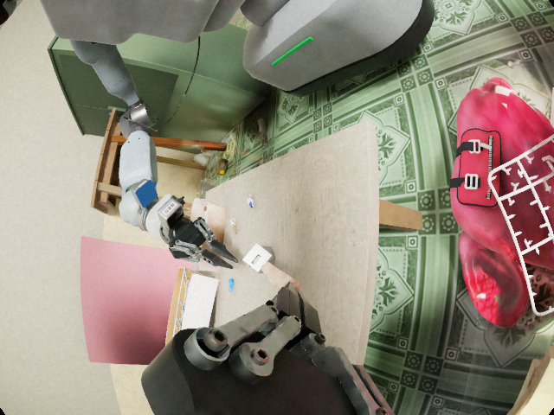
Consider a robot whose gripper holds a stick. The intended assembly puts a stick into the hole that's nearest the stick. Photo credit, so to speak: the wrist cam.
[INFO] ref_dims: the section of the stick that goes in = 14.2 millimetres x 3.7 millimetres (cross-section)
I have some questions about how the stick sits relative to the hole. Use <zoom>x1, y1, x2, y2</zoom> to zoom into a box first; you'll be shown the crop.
<zoom>220, 210, 320, 310</zoom>
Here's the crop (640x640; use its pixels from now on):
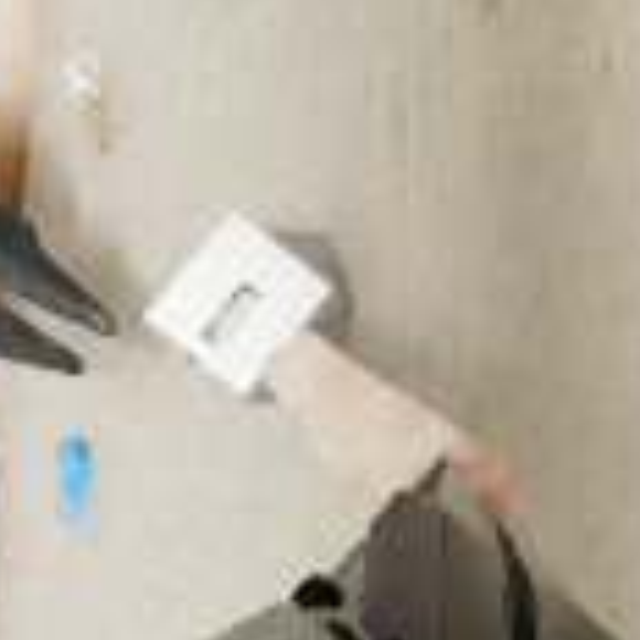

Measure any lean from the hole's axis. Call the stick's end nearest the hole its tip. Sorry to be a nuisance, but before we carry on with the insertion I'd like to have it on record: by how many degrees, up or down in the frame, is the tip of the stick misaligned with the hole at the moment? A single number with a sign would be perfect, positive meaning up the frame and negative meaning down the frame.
+11.6°

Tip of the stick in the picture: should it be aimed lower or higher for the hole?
lower

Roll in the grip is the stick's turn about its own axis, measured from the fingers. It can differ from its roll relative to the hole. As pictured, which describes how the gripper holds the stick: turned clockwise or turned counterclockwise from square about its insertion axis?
It's held turned clockwise from square.

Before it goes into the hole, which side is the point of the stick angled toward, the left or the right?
It's angled toward the left.

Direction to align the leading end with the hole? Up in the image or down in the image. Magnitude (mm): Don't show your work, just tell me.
8.6 mm up

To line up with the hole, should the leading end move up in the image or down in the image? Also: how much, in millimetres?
8.6 mm up

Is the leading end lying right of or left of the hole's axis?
right

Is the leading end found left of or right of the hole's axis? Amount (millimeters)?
12.4 mm right

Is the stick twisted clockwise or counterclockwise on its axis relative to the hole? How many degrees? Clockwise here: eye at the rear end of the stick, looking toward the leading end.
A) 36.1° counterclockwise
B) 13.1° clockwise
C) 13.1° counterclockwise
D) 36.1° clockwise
B

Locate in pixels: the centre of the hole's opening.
(230, 315)

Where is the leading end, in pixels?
(285, 353)

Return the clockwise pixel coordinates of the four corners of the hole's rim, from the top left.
(243, 280), (263, 296), (217, 351), (198, 335)

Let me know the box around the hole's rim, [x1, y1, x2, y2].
[198, 280, 263, 351]

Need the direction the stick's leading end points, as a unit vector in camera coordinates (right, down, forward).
[-0.15, 0.15, 0.98]

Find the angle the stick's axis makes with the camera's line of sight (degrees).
8.1

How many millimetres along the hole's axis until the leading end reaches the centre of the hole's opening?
Hard to tell when looking along the axis: about 0 to 28 mm. A side view would settle it.

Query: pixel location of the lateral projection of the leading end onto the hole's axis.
(230, 314)

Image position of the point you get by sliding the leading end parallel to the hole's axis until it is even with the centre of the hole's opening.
(285, 354)
